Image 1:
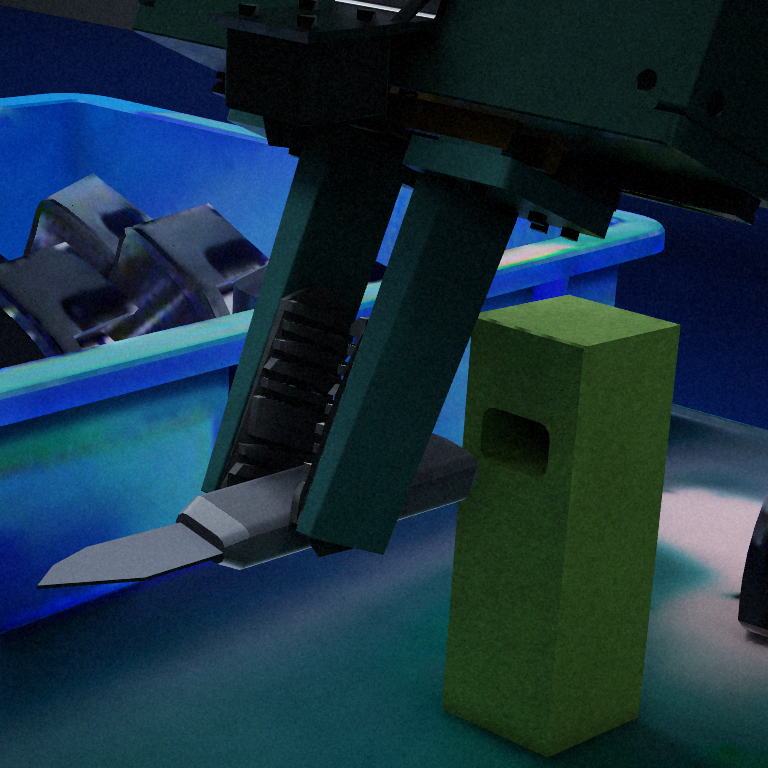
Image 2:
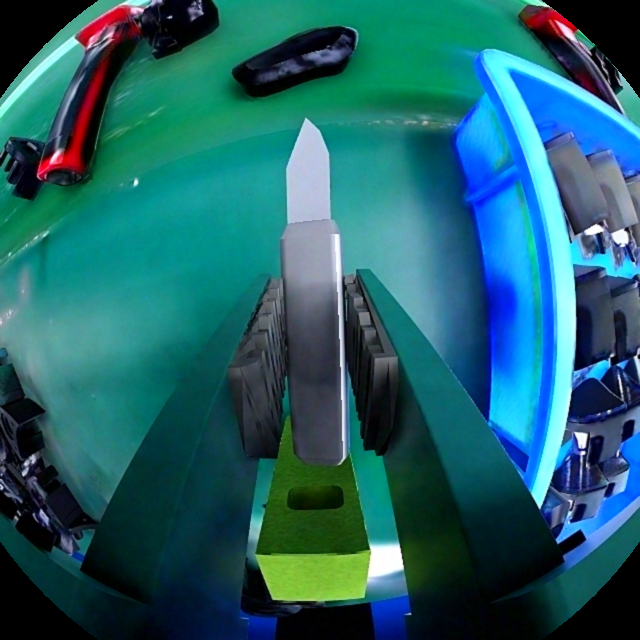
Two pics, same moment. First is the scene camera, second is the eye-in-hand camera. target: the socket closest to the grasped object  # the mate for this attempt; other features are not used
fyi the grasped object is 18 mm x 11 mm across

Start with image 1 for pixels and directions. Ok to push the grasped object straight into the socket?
No. Turn the grasped object 11 deg anticlockwise, as seen from its rear end. Shift the grasped object 3.9 mm toward the viewer. Then slide it straight in.
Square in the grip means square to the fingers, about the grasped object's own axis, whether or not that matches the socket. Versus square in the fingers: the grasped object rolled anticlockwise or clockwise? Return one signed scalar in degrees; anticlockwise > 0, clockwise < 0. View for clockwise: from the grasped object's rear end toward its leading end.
-10
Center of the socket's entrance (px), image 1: x=514, y=442
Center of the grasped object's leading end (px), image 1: x=455, y=461
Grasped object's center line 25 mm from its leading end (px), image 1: x=377, y=484
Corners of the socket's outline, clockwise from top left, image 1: x=483, y=404, x=551, y=426, x=546, y=481, x=479, y=458
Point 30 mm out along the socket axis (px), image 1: x=425, y=467
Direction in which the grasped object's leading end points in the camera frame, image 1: [0.69, -0.17, 0.70]
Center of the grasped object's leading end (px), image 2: x=322, y=458
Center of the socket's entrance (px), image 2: x=315, y=497
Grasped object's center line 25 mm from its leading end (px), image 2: x=318, y=391
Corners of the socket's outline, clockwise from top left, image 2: x=288, y=486, x=341, y=484, x=345, y=508, x=285, y=509
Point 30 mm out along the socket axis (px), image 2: x=310, y=428
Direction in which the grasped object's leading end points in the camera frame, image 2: [0.05, 1.00, 0.08]
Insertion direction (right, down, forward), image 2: [0.04, 0.99, 0.10]
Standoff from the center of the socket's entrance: 16.5 mm
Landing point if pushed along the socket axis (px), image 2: x=324, y=493
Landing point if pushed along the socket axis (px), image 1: x=503, y=448
